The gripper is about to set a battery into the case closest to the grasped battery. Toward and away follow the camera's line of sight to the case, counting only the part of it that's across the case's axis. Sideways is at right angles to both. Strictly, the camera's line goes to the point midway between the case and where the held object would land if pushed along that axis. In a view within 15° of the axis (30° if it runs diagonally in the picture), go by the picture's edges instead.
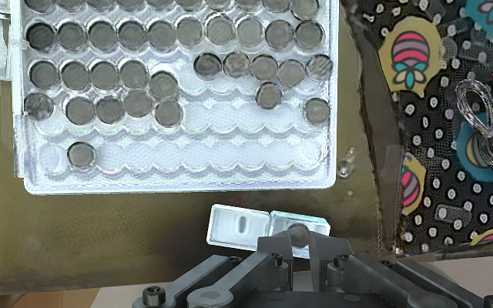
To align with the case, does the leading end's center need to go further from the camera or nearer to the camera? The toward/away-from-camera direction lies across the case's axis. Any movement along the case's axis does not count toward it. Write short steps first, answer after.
Leading end at (297, 234), case at (298, 238)
Gap along the axis ≈ 1.9 mm
Pushed straight in, it lands at (297, 233)
Its miss has a component of 4.6 px nearer to the camera
Scale that way ≈ 2.09 px/mm
Offset = 4.6 / 2.09 = 2.2 mm
Answer: further

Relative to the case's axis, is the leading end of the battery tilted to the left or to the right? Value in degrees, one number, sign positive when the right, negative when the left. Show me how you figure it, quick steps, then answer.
Leading end at (297, 234)
10 mm back along its center line: (299, 239)
If it were straight, that would be at (301, 241)
The difference has a component of 1.2 px to the left
At about 2.3 px/mm, that's 1.2 / 2.3 = 0.5 mm
Its back end leans asin(0.5 / 10) = 3° that way, so its leading end points to the right
Answer: +3
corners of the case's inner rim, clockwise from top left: (274, 217), (327, 226), (321, 258), (268, 250)
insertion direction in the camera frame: [-0.05, -0.15, 0.99]
